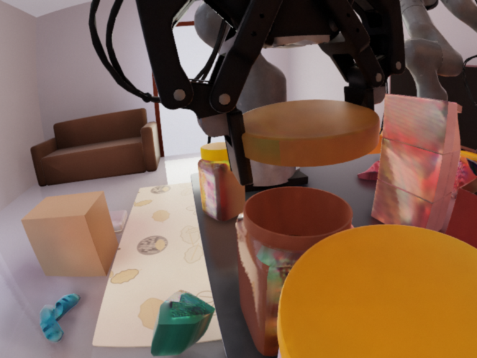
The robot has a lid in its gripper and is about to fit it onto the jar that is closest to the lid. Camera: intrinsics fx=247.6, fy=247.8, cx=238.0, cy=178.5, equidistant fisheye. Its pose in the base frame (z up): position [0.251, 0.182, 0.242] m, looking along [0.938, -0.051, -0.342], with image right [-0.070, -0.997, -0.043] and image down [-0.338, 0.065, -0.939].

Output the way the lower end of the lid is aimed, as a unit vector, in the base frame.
[0.13, -0.13, -0.98]
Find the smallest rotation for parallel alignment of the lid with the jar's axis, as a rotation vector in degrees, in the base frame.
[7, 8, 0]
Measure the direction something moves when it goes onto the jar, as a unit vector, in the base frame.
[0.00, 0.00, -1.00]
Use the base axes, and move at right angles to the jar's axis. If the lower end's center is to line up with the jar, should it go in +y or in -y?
-y
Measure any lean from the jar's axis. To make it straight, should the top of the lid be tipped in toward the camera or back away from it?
It should be tipped 9.5 degrees back away from the camera.
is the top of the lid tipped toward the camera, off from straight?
yes
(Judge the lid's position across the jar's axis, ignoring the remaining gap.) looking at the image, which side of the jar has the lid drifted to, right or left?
right
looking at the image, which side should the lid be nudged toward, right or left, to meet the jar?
left
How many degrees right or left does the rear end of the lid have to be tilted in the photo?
4.5° right.
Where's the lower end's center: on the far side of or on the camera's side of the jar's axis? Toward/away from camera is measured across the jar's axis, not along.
Camera's side
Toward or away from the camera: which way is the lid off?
Toward the camera
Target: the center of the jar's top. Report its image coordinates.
[298, 207]
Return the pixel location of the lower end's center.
[306, 134]
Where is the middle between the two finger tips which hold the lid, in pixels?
[308, 172]
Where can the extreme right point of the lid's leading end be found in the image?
[376, 132]
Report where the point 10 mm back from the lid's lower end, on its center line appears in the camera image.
[305, 116]
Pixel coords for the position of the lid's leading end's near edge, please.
[307, 166]
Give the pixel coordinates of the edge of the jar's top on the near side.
[295, 237]
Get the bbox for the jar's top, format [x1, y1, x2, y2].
[242, 186, 352, 237]
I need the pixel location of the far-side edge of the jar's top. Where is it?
[299, 186]
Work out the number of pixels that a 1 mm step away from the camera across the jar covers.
0.7
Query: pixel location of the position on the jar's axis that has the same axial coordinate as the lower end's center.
[301, 130]
